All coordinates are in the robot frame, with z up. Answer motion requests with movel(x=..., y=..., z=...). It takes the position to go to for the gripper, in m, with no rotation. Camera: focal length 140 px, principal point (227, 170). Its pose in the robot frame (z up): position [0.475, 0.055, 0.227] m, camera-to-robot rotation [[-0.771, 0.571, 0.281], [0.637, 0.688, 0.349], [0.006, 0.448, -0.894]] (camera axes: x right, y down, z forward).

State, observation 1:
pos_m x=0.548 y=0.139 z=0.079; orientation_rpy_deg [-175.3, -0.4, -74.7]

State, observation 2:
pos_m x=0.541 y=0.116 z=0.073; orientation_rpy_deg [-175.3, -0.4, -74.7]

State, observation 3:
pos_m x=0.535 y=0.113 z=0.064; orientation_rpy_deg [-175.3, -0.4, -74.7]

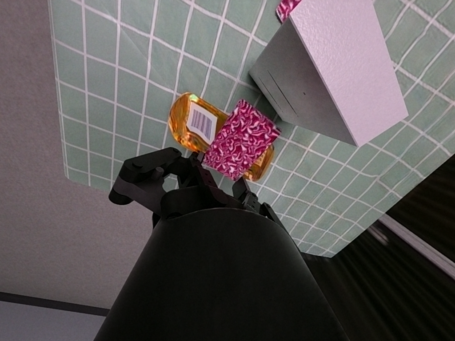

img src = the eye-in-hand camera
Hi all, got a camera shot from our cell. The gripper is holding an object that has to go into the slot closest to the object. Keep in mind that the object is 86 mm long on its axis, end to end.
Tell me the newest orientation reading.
[-175.3, -0.4, -74.7]

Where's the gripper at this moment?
x=0.535 y=0.113 z=0.064
